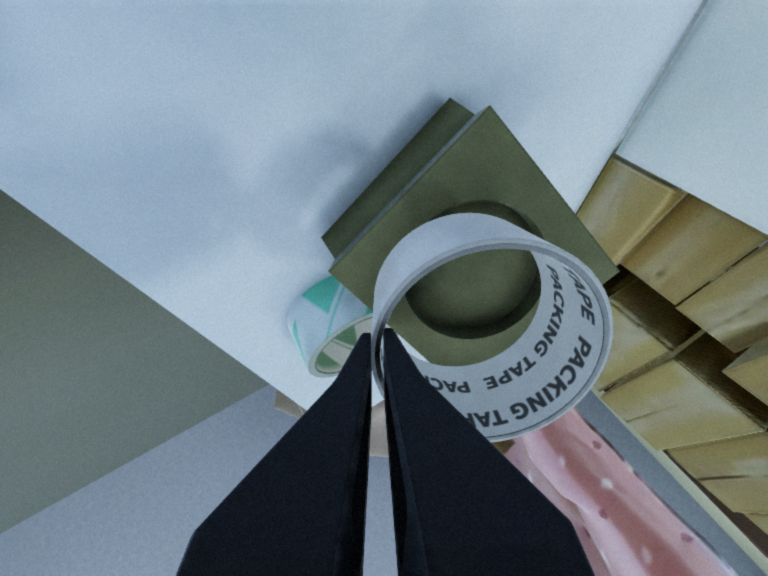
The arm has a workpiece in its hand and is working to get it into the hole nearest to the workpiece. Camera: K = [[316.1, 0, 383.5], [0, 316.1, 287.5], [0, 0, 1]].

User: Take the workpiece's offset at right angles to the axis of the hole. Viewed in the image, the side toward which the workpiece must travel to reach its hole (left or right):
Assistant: Right
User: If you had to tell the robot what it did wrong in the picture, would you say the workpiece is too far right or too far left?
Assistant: I'd say it's too far left.
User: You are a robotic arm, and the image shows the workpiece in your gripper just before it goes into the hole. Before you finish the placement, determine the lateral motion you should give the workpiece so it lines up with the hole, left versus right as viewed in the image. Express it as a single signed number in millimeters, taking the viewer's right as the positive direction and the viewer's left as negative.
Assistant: +16.0 mm
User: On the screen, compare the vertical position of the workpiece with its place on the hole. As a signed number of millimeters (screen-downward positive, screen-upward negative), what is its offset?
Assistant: +1.7 mm
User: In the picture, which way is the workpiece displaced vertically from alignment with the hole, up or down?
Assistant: Down
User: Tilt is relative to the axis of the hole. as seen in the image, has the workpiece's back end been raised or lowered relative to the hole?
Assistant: it's been lowered.
